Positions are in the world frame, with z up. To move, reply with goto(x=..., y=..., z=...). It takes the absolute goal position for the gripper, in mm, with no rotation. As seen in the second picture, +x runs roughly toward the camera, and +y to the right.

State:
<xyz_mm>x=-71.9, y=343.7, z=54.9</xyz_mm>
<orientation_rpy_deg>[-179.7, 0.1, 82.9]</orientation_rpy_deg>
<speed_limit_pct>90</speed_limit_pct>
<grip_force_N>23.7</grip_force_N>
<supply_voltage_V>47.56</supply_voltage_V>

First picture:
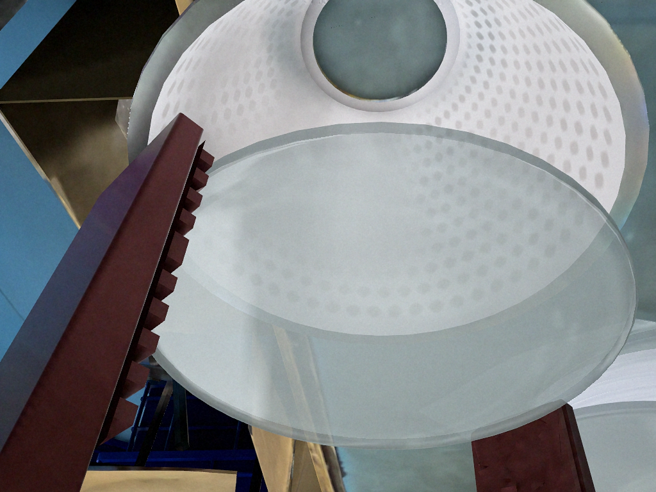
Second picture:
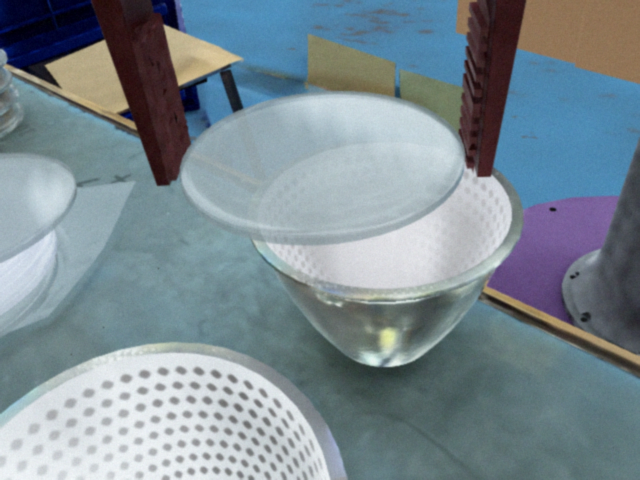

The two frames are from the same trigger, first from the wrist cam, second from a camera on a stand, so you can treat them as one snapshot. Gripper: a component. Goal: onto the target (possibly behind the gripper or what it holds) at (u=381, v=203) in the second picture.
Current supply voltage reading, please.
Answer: 47.56 V
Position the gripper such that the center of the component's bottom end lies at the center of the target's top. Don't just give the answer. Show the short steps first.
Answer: Now at x=-71.9, y=343.7, z=54.9
Move by x=19.3, y=15.6, z=-5.3
x: -71.9 + 19.3 = -52.6
y: 343.7 + 15.6 = 359.3
z: 54.9 - 5.3 = 49.6
=> goto(x=-52.6, y=359.3, z=49.6)
